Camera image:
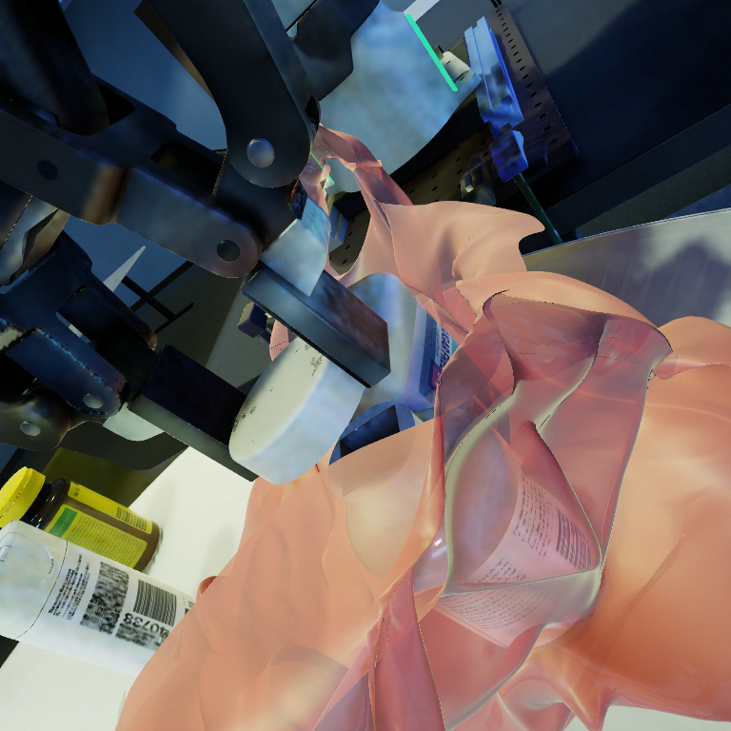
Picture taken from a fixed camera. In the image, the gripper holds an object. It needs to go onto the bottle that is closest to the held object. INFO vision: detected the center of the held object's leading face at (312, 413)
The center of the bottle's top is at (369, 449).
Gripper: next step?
Tilt the object's back end 7° toward the camera, pivoting on its leading end. Then guide it straight on.
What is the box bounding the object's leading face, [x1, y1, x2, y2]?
[263, 349, 367, 484]
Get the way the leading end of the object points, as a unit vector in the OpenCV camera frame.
[0.71, 0.57, 0.41]
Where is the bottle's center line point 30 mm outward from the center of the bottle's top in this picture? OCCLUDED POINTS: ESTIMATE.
(291, 389)
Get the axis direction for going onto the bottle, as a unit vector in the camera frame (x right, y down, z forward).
[0.64, 0.57, 0.52]
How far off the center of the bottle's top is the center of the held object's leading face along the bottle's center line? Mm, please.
21.4 mm
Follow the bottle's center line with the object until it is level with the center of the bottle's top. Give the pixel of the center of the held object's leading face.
(366, 454)
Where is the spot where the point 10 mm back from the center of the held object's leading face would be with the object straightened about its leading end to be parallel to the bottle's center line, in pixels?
(284, 392)
